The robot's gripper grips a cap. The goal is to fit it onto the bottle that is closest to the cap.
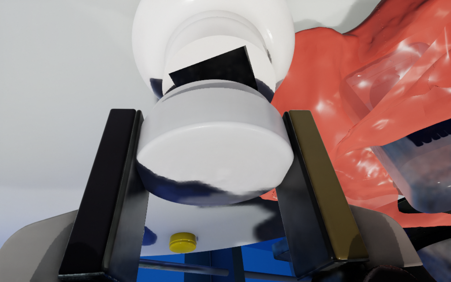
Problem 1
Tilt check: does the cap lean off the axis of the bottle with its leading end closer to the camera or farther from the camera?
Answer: closer
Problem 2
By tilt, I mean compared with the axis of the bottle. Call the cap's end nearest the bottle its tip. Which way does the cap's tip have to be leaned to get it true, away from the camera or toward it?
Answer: Away
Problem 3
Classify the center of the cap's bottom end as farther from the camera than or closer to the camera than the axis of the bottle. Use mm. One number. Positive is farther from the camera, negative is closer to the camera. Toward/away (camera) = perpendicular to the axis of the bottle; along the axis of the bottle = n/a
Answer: +9.0
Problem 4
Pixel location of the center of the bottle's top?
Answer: (219, 92)
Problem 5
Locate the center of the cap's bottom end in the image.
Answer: (213, 129)
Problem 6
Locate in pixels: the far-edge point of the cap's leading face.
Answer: (216, 162)
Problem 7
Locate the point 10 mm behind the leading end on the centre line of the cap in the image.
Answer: (215, 157)
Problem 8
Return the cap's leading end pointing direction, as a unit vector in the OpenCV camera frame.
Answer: [-0.08, -0.79, 0.60]
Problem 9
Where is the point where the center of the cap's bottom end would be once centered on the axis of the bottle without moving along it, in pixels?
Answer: (221, 103)
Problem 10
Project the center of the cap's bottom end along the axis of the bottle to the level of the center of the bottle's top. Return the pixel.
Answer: (212, 118)
